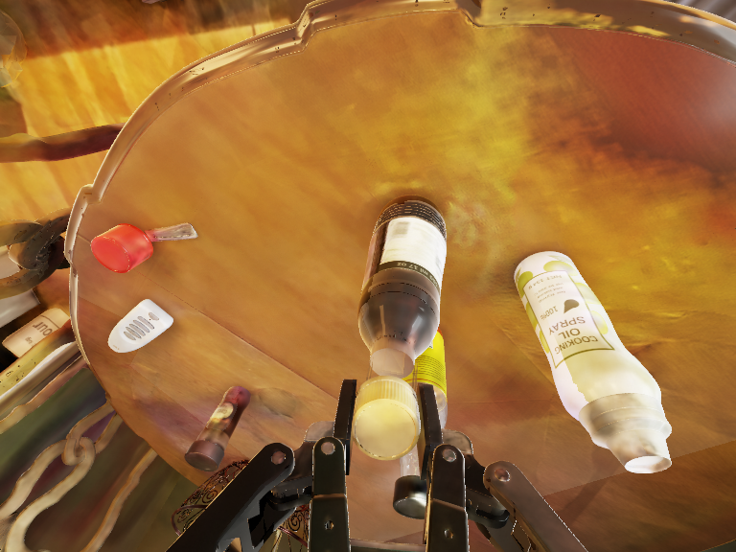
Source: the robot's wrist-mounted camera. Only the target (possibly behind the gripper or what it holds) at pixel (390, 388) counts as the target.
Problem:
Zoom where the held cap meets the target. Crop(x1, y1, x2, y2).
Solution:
crop(320, 340, 460, 480)
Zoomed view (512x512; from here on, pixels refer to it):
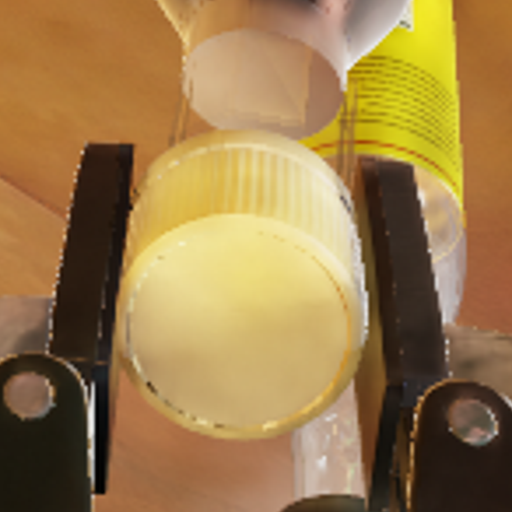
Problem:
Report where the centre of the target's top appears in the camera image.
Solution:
(257, 176)
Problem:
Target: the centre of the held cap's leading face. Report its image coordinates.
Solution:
(240, 237)
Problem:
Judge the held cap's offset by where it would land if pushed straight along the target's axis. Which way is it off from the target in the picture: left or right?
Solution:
Left
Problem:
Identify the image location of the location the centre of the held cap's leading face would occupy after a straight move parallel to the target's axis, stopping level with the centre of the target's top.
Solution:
(246, 189)
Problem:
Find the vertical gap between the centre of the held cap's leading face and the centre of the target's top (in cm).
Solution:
0.8 cm
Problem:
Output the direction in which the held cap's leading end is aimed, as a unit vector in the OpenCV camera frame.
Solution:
[0.06, -0.21, 0.98]
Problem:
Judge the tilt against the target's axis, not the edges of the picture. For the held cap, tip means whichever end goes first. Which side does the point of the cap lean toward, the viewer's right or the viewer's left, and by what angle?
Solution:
The viewer's left, 3.8°
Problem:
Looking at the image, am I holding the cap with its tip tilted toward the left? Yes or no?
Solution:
Yes
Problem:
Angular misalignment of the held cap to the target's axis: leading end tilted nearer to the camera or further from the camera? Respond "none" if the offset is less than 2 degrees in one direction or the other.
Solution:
Further
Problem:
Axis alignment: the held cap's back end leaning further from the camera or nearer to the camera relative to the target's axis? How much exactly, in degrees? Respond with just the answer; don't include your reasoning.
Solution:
Nearer, 21.0 degrees
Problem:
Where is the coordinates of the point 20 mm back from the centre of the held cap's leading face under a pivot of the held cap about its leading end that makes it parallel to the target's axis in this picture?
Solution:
(222, 374)
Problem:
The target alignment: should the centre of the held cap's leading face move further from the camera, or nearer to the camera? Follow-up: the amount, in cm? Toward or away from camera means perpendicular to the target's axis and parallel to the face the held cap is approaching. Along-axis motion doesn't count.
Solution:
Nearer, 0.3 cm
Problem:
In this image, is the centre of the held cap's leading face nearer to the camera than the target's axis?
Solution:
No
